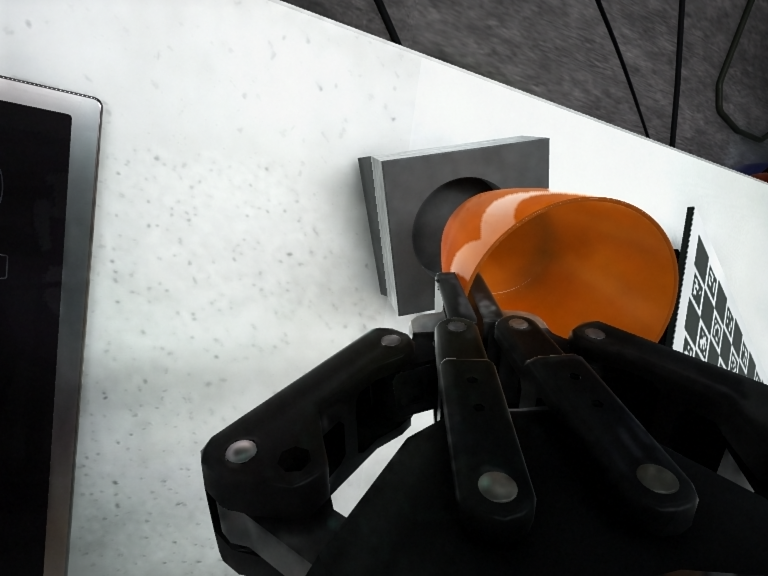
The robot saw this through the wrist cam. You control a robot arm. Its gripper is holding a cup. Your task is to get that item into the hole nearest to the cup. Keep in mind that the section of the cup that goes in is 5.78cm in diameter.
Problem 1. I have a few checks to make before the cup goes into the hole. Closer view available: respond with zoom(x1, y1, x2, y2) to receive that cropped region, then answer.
zoom(310, 120, 640, 450)
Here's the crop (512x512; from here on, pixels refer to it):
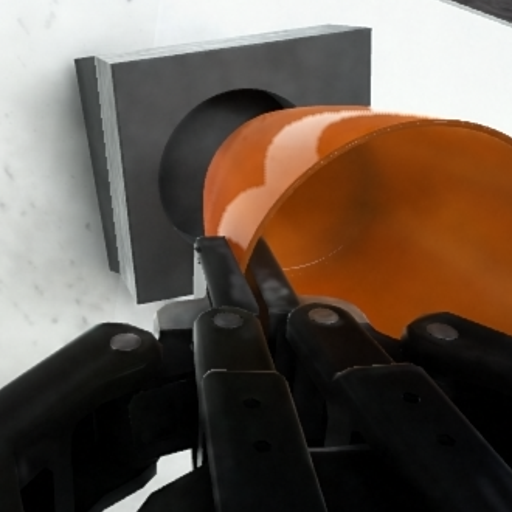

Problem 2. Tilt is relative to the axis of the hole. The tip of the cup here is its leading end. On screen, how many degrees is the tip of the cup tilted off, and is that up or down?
4°, up

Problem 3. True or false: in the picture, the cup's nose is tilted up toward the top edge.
True

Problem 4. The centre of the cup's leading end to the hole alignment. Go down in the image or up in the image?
down

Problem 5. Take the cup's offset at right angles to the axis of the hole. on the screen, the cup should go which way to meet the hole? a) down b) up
a

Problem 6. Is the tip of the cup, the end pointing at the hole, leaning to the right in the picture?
Yes

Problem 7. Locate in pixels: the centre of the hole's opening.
(241, 175)

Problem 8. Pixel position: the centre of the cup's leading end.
(278, 187)

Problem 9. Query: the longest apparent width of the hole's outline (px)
173 px

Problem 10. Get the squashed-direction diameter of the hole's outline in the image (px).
155 px

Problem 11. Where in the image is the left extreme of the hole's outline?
(158, 178)

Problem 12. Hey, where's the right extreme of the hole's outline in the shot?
(320, 171)

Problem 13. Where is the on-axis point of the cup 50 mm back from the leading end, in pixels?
(347, 246)

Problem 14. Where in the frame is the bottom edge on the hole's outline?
(236, 255)

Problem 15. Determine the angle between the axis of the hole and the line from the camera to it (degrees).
24°

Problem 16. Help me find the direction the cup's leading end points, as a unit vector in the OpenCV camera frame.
[-0.15, -0.39, 0.91]

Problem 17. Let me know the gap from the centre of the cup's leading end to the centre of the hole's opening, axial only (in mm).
26.6 mm

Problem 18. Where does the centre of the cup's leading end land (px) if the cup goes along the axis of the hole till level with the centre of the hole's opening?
(249, 168)
